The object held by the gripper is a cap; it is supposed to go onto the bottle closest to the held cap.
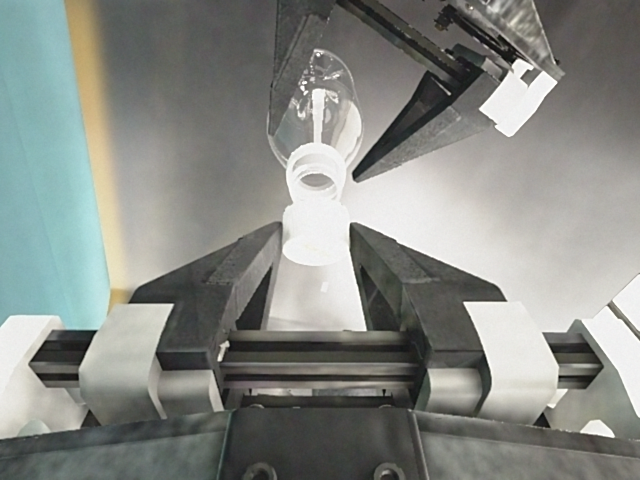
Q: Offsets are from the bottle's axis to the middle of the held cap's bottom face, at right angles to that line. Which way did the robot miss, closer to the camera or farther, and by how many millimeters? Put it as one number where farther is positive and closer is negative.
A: +3.8 mm

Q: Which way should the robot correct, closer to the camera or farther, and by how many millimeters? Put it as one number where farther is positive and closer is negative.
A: -3.8 mm

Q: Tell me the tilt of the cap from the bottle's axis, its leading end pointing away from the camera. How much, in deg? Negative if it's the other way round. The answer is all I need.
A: -23

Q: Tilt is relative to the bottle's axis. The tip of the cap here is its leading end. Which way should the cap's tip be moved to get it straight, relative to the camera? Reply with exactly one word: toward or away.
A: away
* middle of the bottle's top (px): (315, 192)
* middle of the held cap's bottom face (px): (315, 216)
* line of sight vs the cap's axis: 57 degrees
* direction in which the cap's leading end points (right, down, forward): [0.00, -0.87, 0.49]
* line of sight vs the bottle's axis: 30 degrees
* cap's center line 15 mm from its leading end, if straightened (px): (316, 235)
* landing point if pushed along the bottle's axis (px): (315, 199)
